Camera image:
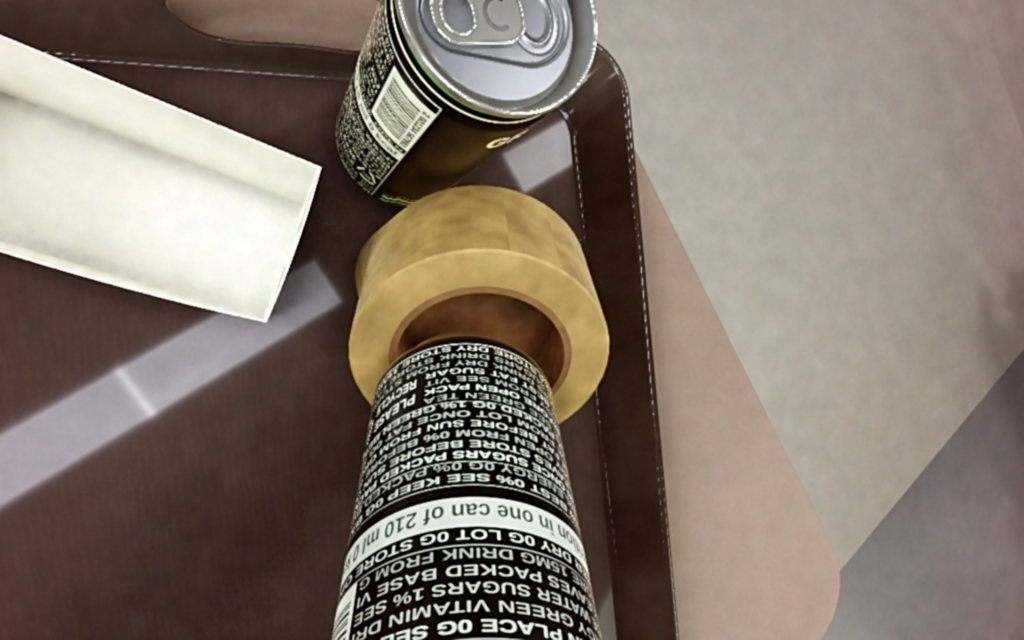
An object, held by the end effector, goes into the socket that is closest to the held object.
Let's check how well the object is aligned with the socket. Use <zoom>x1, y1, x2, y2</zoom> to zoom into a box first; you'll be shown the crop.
<zoom>250, 140, 750, 640</zoom>
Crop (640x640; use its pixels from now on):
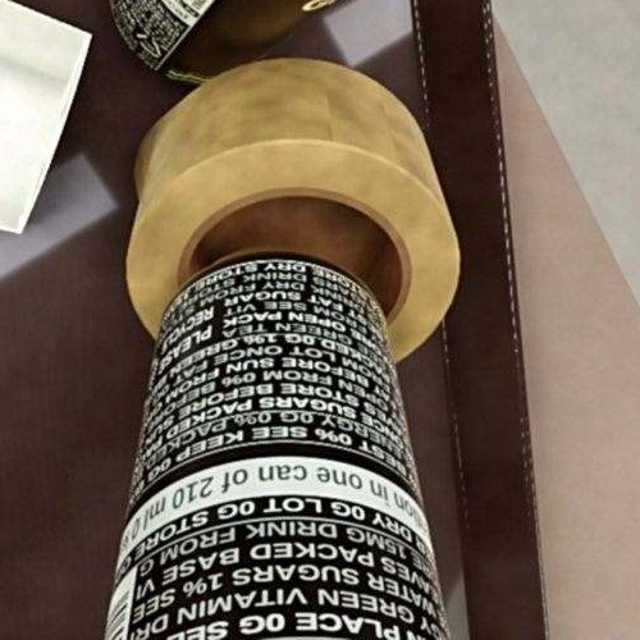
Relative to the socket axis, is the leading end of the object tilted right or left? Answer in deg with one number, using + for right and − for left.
-1
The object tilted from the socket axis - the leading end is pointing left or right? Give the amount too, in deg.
left, 1°
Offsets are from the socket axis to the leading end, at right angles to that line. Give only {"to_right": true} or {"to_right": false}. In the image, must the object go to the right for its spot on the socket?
{"to_right": true}
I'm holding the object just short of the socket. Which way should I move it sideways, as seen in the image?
Right.
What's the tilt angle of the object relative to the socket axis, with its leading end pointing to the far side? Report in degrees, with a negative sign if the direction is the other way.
2
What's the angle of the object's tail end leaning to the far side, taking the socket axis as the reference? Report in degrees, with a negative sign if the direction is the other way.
-2
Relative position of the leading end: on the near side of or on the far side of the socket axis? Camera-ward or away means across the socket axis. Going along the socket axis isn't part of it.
far side
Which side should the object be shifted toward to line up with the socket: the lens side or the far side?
the lens side
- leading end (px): x=273, y=315
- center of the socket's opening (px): x=296, y=284
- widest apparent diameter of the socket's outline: 216 px
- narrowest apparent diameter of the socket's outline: 162 px
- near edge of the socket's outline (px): x=295, y=195
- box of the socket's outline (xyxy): [187, 196, 402, 357]
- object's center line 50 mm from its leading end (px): x=276, y=493
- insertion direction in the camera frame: [-0.07, -0.60, 0.79]
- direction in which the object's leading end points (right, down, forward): [-0.08, -0.57, 0.82]
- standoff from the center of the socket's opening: 10.2 mm
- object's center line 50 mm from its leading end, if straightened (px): x=274, y=500
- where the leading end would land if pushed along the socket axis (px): x=273, y=287
